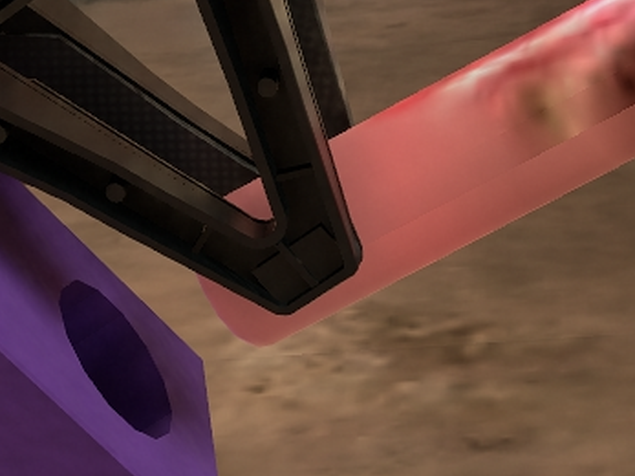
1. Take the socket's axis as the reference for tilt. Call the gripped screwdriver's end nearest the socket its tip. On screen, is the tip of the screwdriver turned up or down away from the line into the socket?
up
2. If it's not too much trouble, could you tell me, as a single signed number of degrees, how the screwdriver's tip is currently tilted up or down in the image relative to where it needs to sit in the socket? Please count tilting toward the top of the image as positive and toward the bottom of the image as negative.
+5°
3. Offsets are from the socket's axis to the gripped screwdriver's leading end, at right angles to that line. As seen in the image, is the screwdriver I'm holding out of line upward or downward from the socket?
upward
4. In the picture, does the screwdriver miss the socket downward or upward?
It misses upward in the picture.
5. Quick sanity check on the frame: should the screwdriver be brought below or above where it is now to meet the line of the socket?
Below
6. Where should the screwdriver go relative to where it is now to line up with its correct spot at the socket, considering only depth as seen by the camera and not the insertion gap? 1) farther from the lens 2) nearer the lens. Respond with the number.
2
